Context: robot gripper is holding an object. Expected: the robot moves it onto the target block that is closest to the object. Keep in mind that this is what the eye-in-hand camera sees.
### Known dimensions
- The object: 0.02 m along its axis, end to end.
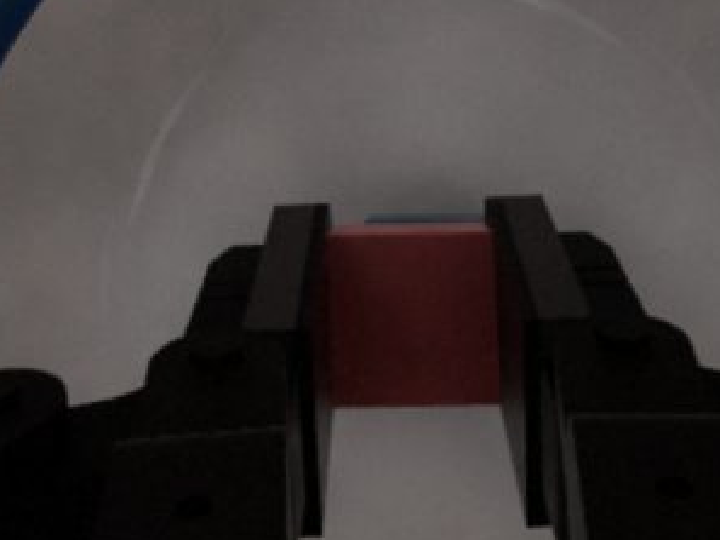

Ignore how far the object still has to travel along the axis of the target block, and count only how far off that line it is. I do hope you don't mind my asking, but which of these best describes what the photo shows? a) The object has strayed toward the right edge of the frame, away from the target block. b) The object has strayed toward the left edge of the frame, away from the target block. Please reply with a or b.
b
